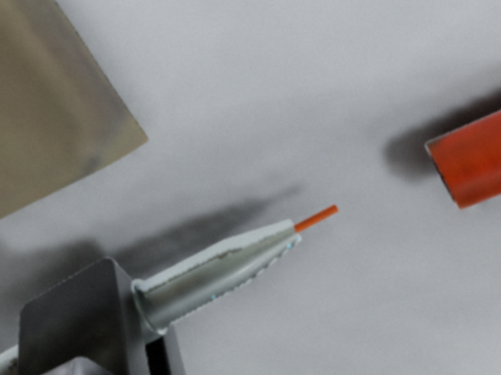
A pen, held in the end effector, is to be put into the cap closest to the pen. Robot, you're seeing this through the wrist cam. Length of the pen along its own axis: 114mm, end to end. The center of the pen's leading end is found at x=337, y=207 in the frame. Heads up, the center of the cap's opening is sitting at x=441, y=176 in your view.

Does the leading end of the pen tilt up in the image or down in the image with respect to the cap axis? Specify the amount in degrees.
Up, 5°
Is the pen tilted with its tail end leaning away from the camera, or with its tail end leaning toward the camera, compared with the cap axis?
Toward
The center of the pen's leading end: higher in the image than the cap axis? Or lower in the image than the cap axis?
Higher
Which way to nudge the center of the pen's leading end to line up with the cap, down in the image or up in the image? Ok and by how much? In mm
Down, 1.9 mm
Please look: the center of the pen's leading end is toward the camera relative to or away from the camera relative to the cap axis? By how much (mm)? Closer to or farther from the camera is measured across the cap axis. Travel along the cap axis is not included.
Hard to tell from this view: somewhere between 24.0 mm toward and 1.0 mm toward. A closer look or another angle would help.
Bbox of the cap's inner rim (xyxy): [428, 150, 455, 202]
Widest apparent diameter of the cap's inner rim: 59 px
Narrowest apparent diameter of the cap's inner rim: 2 px
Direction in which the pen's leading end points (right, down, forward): [0.83, -0.51, -0.22]
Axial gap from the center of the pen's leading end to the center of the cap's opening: 17.3 mm
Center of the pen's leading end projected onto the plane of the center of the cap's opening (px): x=436, y=165
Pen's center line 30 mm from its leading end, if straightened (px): x=184, y=271
